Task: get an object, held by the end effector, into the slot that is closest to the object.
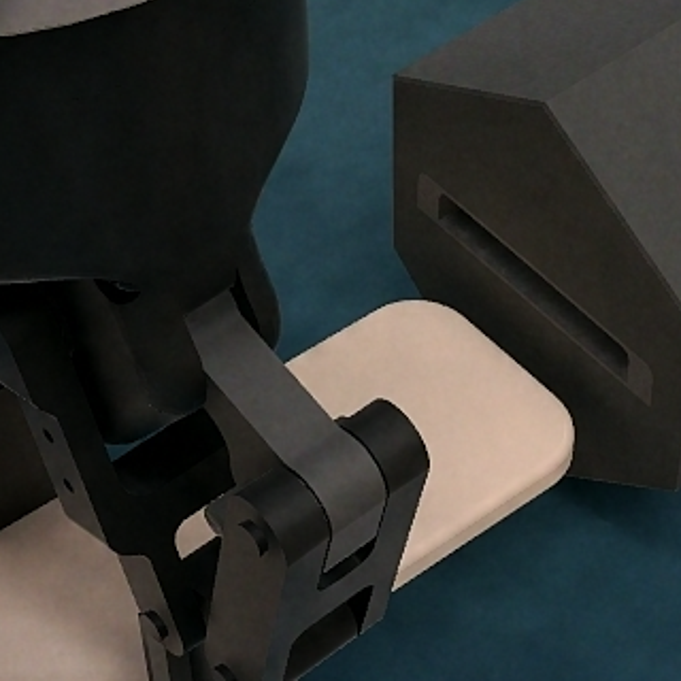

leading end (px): (510, 363)
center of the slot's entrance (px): (531, 284)
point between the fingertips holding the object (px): (119, 592)
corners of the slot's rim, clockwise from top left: (438, 189), (630, 352), (626, 383), (438, 221)
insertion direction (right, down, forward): [0.74, -0.49, 0.46]
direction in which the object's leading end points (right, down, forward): [0.73, -0.44, 0.51]
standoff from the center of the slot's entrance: 6.4 mm
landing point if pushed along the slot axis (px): (534, 347)
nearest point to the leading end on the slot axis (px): (505, 300)
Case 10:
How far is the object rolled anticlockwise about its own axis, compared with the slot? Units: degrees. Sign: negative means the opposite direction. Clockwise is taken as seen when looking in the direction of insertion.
+1
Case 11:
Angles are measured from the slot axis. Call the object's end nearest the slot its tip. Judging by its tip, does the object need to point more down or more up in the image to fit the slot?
up
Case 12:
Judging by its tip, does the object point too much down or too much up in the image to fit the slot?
down
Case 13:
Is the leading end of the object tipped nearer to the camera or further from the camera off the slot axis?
further
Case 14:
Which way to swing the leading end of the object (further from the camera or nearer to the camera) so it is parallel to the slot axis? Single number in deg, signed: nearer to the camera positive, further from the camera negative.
+3
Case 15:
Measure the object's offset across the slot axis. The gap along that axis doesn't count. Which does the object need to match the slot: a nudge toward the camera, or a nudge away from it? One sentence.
It needs a nudge toward the camera.
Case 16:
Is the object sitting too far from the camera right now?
Yes
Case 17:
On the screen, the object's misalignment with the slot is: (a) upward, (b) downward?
(b) downward
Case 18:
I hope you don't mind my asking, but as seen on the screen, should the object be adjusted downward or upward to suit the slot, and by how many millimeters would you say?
Upward, 10.4 mm
